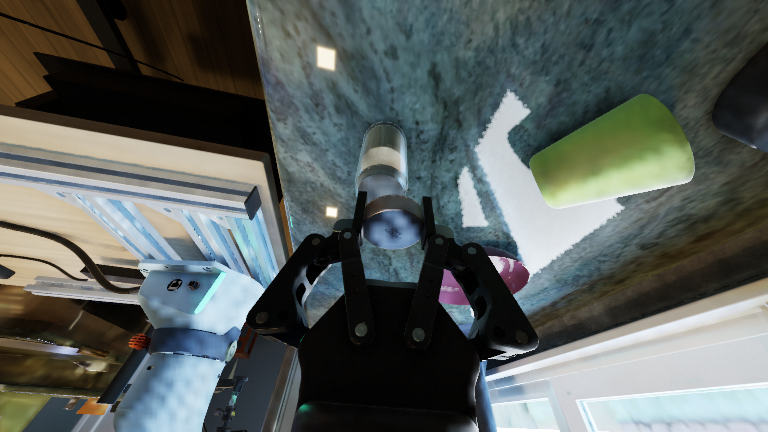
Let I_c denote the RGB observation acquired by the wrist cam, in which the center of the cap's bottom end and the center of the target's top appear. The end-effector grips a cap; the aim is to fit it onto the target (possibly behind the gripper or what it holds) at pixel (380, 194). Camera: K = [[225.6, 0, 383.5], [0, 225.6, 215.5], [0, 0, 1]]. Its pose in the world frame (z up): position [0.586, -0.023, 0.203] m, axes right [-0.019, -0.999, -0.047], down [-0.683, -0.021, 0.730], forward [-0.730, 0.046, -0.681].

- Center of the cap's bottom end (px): (392, 216)
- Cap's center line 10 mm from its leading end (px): (392, 226)
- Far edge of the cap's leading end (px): (391, 235)
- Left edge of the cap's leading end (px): (362, 215)
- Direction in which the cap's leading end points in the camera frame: [0.04, -0.72, 0.69]
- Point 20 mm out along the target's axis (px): (379, 212)
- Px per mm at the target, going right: 1.3
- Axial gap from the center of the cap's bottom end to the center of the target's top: 18.7 mm
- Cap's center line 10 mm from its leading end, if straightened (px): (392, 226)
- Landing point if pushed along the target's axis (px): (393, 199)

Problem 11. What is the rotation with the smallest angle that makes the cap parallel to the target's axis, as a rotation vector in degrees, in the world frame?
[0, -1, 0]

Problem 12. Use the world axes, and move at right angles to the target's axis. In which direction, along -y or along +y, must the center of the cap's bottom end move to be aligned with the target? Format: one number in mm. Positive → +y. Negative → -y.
+10.1

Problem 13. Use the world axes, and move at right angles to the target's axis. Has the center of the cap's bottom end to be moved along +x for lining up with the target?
Yes

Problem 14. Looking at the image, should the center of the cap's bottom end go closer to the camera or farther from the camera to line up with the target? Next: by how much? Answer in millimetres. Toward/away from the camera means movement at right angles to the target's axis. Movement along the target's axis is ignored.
5.6 mm closer

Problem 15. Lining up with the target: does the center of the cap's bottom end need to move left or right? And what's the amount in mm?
10.4 mm left

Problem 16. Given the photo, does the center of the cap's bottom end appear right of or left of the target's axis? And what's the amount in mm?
10.4 mm right
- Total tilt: 1°
